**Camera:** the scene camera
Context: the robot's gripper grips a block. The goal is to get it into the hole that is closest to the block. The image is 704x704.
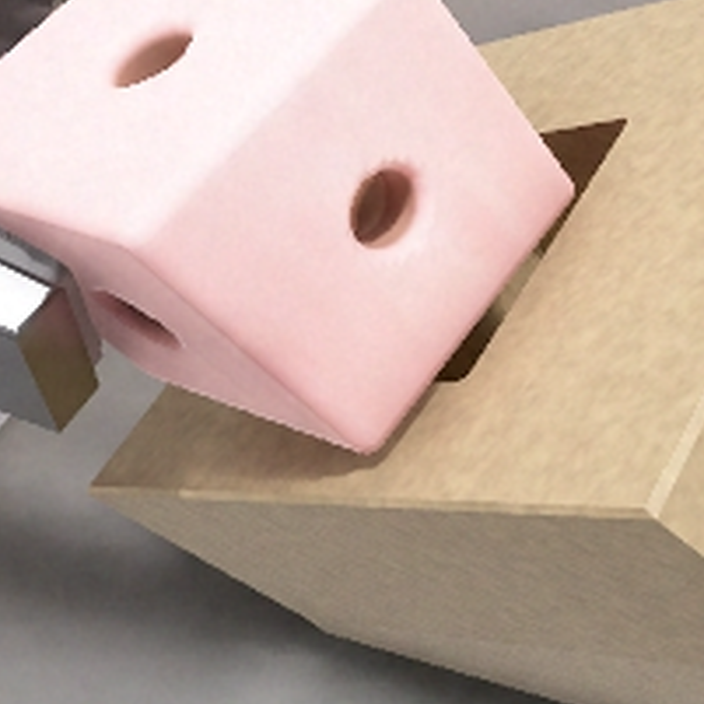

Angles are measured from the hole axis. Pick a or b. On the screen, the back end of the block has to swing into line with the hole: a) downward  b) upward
a

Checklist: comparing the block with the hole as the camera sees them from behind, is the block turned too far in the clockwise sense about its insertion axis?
Yes

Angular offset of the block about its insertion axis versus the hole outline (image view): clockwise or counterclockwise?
clockwise

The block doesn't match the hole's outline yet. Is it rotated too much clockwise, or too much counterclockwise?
It's rotated too much clockwise.

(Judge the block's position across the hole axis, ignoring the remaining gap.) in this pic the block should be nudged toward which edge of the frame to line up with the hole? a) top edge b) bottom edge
a

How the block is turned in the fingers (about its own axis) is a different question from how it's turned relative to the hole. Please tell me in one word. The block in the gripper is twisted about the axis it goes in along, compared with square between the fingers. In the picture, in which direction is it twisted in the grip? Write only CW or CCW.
CW

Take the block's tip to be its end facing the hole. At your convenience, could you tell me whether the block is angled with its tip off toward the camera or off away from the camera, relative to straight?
Away
